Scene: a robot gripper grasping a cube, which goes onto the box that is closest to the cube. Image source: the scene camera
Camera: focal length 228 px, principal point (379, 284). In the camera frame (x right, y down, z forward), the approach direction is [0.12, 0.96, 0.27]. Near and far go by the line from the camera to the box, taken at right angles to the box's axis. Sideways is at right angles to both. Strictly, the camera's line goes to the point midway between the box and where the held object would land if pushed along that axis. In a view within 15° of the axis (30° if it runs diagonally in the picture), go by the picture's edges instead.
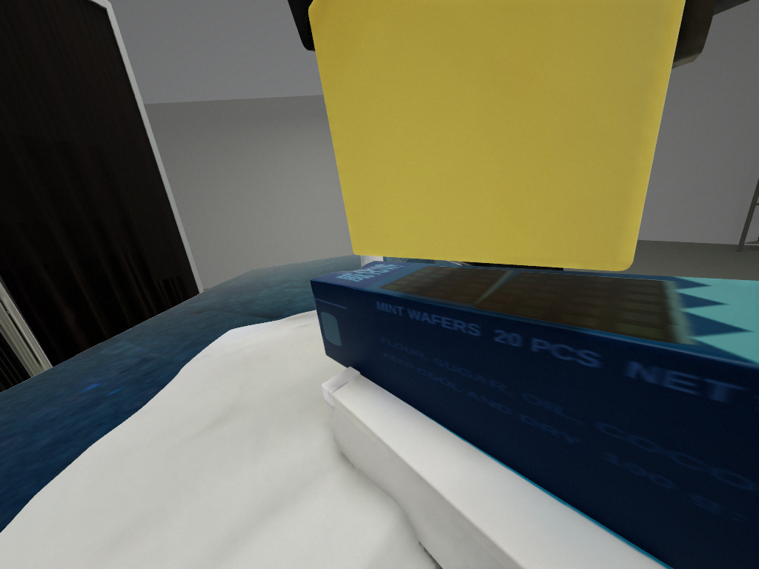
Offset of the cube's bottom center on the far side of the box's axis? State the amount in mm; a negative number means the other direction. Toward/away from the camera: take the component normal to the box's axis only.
0.4
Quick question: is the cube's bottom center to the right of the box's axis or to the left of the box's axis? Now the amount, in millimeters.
Left, 2.2 mm
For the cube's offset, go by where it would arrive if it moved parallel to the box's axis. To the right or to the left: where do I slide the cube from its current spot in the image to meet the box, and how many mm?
To the right, 2.2 mm
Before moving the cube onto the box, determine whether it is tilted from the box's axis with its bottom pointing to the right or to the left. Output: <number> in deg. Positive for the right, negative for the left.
1
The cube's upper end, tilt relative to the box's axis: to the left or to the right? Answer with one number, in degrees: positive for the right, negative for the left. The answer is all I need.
-1
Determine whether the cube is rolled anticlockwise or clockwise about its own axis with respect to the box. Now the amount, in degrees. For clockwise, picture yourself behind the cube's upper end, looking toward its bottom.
Clockwise, 1°
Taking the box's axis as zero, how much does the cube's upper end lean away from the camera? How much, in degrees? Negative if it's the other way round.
-4
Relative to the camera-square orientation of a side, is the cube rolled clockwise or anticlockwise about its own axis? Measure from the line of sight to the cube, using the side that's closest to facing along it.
Clockwise
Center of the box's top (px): (495, 283)
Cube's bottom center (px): (489, 235)
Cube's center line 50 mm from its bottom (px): (487, 60)
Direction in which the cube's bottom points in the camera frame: [0.16, 0.93, 0.32]
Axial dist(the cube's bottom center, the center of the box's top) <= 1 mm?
No
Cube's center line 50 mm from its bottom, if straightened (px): (490, 65)
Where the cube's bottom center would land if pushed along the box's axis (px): (488, 283)
